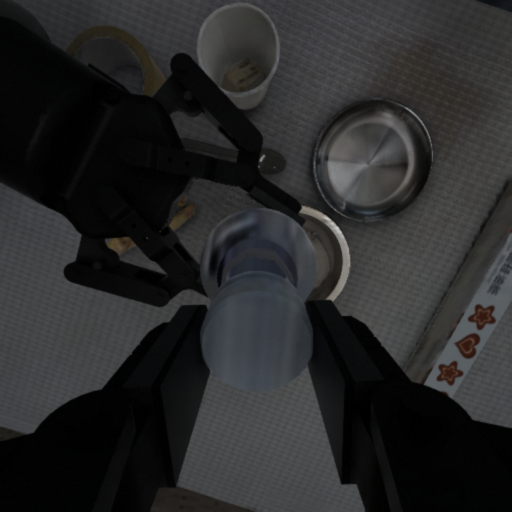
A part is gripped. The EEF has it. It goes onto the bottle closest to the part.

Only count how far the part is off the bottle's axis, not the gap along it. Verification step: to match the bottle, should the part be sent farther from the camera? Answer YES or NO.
NO
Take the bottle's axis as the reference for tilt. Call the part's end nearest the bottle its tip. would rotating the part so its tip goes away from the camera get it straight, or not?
yes
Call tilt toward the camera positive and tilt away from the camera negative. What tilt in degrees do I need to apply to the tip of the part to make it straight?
-7.4°
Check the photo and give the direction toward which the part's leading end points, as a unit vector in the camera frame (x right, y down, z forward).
[0.01, -0.29, 0.96]
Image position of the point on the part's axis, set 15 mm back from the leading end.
[256, 343]
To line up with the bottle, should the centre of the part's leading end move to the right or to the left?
Left
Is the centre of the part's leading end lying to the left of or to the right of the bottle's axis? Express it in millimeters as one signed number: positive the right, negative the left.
+1
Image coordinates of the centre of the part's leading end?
[257, 316]
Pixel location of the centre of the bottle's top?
[256, 289]
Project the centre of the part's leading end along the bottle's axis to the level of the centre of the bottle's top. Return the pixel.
[257, 310]
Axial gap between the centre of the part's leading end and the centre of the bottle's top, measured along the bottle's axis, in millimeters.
5 mm
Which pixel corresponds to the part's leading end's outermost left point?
[209, 312]
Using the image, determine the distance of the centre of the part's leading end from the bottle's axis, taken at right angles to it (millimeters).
8 mm
